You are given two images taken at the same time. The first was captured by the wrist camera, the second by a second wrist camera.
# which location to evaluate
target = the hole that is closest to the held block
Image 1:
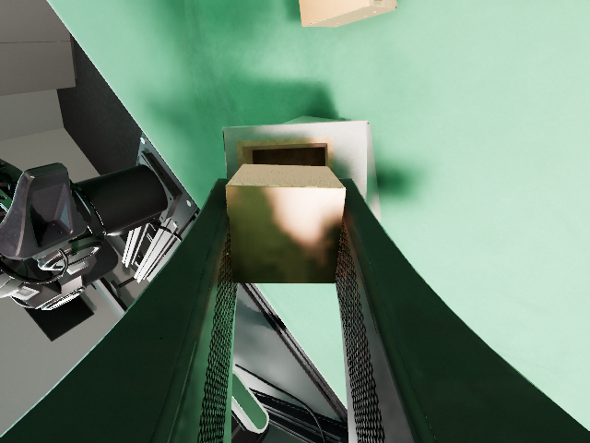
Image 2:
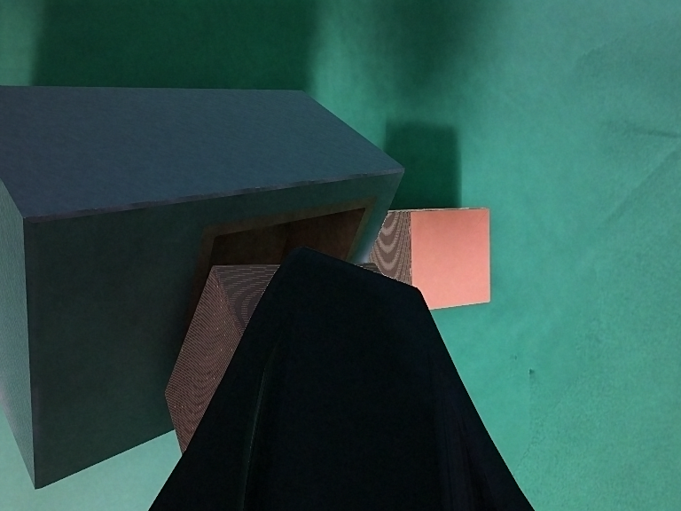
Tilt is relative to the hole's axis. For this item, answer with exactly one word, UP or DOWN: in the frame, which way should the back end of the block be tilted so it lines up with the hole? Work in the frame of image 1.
UP
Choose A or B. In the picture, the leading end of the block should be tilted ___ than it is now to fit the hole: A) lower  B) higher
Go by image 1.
A
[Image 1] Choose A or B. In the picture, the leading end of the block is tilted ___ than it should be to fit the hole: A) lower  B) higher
B
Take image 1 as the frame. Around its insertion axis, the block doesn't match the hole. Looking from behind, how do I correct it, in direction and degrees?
Counter-clockwise by 4°
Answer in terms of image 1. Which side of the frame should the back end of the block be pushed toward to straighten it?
Left
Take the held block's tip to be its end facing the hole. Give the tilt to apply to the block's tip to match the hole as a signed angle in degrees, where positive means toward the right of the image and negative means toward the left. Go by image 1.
+5°
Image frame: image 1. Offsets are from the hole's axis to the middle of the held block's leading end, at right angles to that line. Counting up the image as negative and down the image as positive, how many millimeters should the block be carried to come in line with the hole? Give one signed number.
-6.3 mm
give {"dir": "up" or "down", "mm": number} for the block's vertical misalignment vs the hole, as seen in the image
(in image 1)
{"dir": "down", "mm": 6.3}
